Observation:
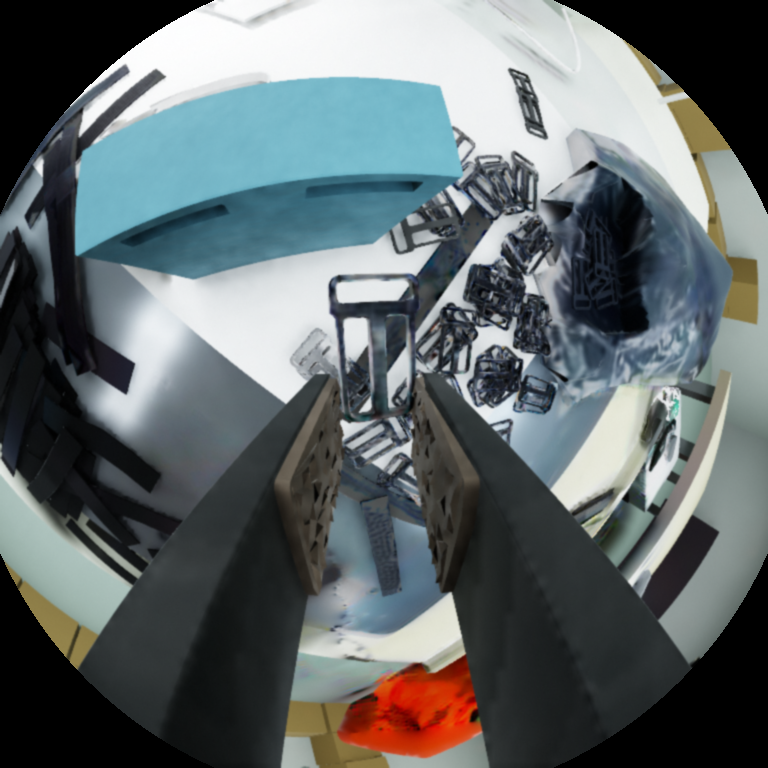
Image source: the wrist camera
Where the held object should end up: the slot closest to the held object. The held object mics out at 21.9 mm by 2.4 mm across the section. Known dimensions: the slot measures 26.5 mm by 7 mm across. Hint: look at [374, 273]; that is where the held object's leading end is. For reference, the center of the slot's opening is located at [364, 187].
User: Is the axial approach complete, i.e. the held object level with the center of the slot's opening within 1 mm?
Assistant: no

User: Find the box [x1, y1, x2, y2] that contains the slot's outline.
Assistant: [305, 181, 424, 198]

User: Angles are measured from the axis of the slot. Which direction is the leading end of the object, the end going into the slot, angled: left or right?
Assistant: right

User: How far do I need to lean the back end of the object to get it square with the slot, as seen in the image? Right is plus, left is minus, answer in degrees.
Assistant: 6°

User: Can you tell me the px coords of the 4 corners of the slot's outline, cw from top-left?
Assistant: [306, 187], [424, 181], [413, 191], [305, 198]

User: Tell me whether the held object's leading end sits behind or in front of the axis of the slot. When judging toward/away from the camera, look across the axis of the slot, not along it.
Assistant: behind

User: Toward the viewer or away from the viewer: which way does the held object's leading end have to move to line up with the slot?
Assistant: toward

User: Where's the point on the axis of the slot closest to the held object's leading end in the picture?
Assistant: [377, 272]

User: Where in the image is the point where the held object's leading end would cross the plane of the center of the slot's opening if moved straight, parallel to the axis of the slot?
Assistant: [362, 192]

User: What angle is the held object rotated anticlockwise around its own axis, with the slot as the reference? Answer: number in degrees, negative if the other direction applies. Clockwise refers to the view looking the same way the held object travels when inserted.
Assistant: -2

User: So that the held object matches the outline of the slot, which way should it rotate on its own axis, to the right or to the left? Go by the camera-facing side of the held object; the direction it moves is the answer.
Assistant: left

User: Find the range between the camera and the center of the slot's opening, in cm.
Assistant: 7.0 cm

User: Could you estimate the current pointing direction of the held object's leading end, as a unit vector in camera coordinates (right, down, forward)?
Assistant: [-0.04, -0.95, -0.29]

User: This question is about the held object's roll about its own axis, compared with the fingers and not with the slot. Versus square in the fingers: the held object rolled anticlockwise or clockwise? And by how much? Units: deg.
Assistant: clockwise, 17 deg

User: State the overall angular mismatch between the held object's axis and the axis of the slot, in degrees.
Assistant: 6 deg
